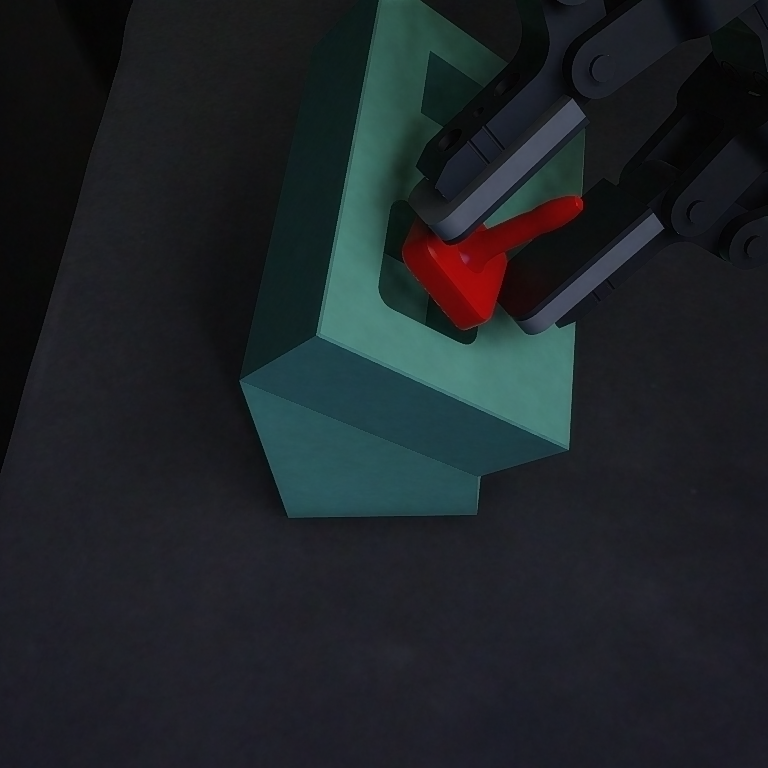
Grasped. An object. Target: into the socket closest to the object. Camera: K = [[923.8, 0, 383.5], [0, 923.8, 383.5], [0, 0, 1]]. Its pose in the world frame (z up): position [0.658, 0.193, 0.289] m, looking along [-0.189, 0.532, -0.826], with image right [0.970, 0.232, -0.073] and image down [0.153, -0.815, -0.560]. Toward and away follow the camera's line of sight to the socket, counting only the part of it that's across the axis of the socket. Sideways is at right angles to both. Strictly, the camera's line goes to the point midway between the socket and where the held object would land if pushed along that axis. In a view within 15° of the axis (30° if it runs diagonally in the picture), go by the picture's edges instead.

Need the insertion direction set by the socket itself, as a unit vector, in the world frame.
[-0.67, 0.05, -0.74]
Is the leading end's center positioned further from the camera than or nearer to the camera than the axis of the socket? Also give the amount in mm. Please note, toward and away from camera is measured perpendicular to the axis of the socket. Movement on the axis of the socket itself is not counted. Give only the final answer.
nearer, 0.5 mm
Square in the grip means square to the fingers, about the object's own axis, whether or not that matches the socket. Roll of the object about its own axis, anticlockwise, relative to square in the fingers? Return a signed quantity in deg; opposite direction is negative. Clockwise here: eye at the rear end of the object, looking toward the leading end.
-7
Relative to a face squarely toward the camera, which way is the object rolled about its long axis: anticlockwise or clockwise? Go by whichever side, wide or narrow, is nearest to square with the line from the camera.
anticlockwise
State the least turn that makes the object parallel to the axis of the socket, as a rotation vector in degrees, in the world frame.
[5, -10, -5]
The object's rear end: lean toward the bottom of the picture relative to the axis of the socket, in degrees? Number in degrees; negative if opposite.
+5
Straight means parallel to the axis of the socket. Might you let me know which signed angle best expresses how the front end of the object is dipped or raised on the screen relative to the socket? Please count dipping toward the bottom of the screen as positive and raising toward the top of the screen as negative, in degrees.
-5°
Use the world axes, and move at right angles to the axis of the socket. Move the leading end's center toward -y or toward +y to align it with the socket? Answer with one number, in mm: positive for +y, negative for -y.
+0.2
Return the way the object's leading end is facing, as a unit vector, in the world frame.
[-0.79, -0.07, -0.61]
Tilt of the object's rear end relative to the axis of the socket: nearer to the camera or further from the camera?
further
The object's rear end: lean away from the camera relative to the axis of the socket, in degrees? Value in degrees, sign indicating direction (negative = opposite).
+11
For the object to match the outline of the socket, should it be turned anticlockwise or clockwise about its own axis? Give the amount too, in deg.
anticlockwise, 19 degrees
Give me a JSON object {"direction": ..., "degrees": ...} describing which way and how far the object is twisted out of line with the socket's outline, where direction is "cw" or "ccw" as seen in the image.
{"direction": "cw", "degrees": 19}
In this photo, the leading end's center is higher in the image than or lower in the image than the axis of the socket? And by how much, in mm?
higher, 0.5 mm
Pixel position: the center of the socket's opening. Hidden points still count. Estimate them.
(434, 272)
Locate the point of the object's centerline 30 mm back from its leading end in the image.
(554, 213)
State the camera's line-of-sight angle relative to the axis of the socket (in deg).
47 degrees
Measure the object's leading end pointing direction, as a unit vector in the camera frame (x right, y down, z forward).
[-0.74, 0.27, 0.61]
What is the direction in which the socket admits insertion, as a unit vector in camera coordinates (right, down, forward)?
[-0.59, 0.27, 0.76]
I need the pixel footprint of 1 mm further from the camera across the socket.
2.9
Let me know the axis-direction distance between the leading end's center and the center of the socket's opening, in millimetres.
4.4 mm
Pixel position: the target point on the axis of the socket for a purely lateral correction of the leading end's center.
(446, 265)
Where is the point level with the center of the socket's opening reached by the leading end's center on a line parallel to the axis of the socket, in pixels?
(431, 270)
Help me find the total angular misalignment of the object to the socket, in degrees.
12 degrees
